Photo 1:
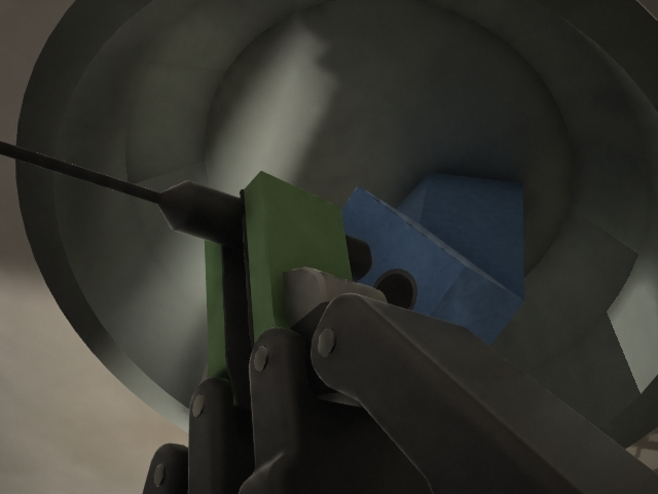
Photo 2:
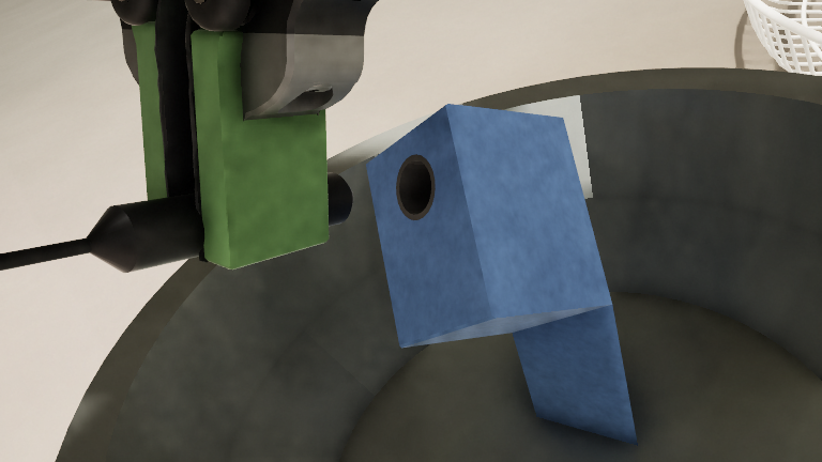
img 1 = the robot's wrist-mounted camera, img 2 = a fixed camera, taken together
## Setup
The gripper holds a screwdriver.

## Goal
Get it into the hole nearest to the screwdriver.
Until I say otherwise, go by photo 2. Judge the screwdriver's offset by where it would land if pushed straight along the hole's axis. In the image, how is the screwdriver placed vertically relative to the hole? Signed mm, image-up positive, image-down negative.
-2 mm
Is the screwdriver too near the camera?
No
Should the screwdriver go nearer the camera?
Yes
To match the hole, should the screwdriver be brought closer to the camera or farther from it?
Closer
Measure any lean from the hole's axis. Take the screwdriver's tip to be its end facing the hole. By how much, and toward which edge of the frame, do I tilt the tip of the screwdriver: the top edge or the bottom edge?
8° toward the bottom edge
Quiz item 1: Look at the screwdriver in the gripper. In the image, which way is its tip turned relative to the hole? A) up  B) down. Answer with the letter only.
A
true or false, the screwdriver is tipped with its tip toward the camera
false
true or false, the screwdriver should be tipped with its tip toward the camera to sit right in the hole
true
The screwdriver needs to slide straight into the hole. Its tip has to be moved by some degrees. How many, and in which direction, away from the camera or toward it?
14 degrees, toward the camera.
